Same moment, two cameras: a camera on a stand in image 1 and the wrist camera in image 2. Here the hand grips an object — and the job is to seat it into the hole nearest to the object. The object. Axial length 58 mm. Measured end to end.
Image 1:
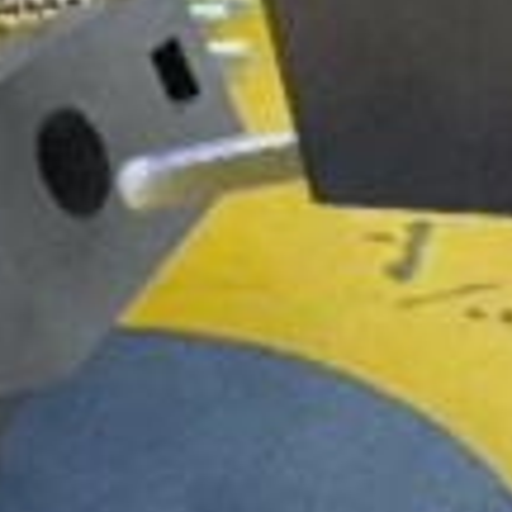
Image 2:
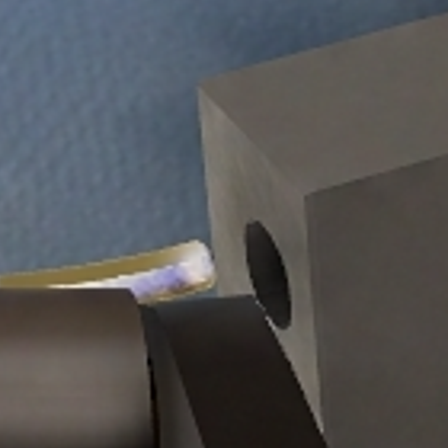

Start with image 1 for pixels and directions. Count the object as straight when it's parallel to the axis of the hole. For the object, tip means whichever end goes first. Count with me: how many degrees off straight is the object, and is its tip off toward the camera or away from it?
4.9 degrees, away from the camera.
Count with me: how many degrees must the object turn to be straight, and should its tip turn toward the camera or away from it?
4.9 degrees, toward the camera.
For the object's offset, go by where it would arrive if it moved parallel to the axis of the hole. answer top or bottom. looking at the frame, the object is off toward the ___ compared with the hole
bottom
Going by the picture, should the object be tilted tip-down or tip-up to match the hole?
tip-down
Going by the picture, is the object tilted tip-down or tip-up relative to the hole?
tip-up
